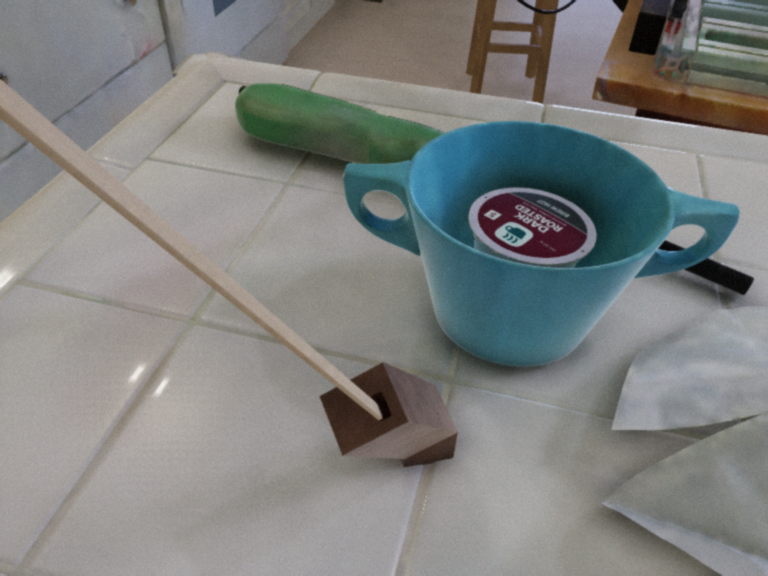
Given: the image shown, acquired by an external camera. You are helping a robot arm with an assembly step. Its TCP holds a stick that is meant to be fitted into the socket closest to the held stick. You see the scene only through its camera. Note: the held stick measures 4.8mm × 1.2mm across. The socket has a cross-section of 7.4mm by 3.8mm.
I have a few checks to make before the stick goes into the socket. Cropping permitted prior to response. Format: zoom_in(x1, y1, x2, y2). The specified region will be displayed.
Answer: zoom_in(310, 340, 440, 470)
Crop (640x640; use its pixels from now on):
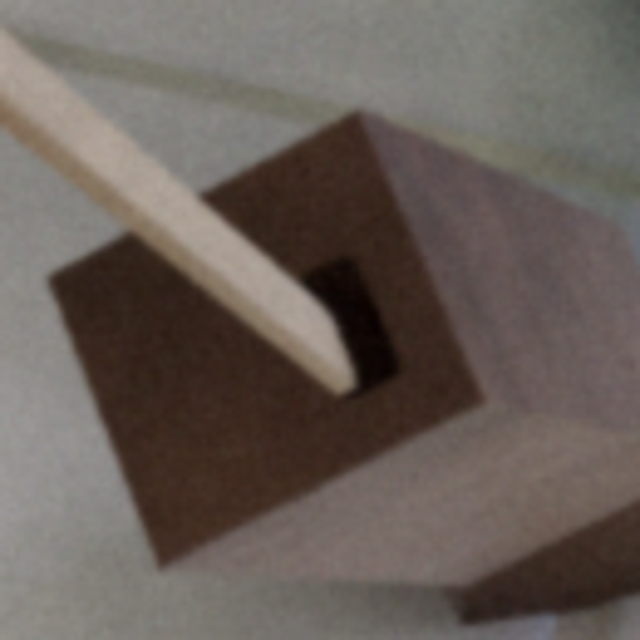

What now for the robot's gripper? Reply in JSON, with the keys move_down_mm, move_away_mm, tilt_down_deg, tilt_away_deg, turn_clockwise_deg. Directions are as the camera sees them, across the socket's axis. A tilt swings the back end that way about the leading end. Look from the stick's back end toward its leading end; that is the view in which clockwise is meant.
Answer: {"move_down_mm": -1.5, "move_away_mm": 4.3, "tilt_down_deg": 10, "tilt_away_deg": -1, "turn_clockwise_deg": 2}
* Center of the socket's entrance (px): [347, 326]
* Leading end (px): [333, 353]
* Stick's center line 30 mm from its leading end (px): [107, 165]
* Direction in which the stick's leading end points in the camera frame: [0.31, 0.43, 0.85]
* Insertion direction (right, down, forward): [0.34, 0.26, 0.90]
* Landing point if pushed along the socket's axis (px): [413, 371]
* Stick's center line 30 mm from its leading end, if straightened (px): [81, 294]
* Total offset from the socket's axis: 4.5 mm
